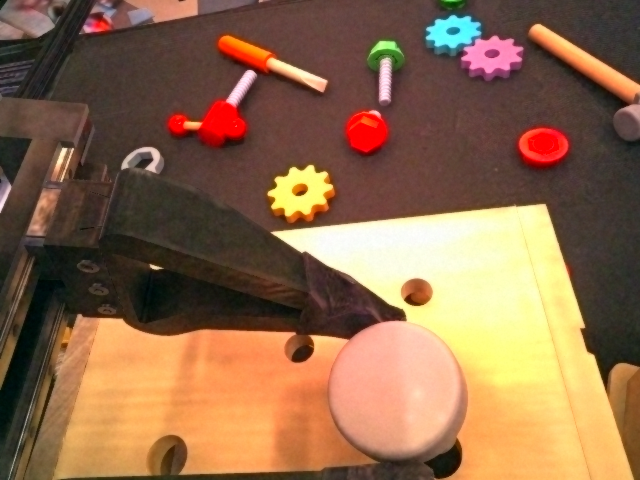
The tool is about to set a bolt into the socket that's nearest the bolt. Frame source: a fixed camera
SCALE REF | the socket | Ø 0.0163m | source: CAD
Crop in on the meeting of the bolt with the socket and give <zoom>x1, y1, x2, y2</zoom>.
<zoom>360, 350, 490, 480</zoom>
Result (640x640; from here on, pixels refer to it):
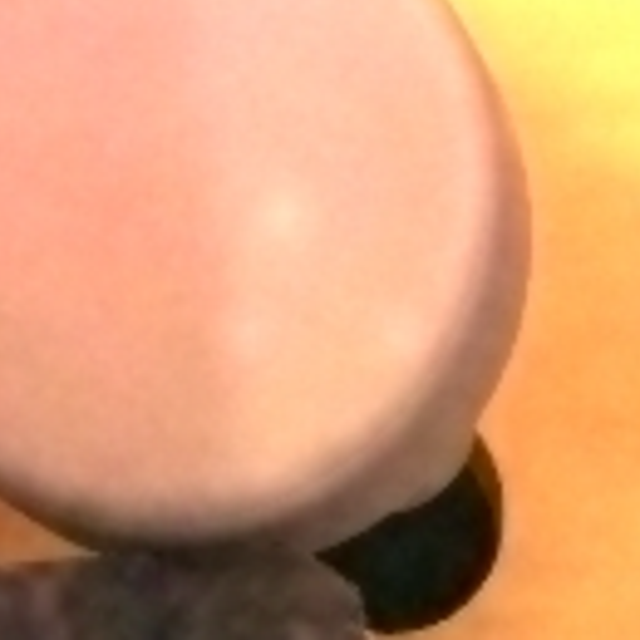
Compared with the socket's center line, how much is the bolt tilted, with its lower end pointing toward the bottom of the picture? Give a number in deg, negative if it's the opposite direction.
-1
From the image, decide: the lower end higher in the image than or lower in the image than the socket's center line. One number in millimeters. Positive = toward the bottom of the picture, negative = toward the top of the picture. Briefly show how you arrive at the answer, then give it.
Lower end at (373, 404), socket at (375, 498)
Gap along the axis ≈ 2.2 mm
Pushed straight in, it lands at (374, 412)
Its miss has a component of 86.2 px toward the top of the picture
Scale that way ≈ 15.94 px/mm
Offset = 86.2 / 15.94 = 5.4 mm
Final answer: -5.4
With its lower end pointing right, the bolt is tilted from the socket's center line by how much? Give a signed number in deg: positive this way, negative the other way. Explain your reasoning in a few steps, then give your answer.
Lower end at (373, 404)
50 mm back along its center line: (175, 196)
If it were straight, that would be at (368, 154)
The difference has a component of 197.1 px left
At about 20.12 px/mm, that's 197.1 / 20.12 = 9.8 mm
Its upper end leans asin(9.8 / 50) = 11° that way, so its lower end points right
Final answer: 11
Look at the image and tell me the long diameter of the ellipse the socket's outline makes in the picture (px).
272 px
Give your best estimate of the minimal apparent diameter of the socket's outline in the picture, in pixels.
244 px
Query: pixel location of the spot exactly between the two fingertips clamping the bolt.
(269, 205)
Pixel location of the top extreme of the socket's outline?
(359, 369)
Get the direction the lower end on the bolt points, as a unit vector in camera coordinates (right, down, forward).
[0.38, 0.51, 0.77]
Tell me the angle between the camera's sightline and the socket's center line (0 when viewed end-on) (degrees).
12°
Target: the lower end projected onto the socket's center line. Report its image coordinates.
(375, 490)
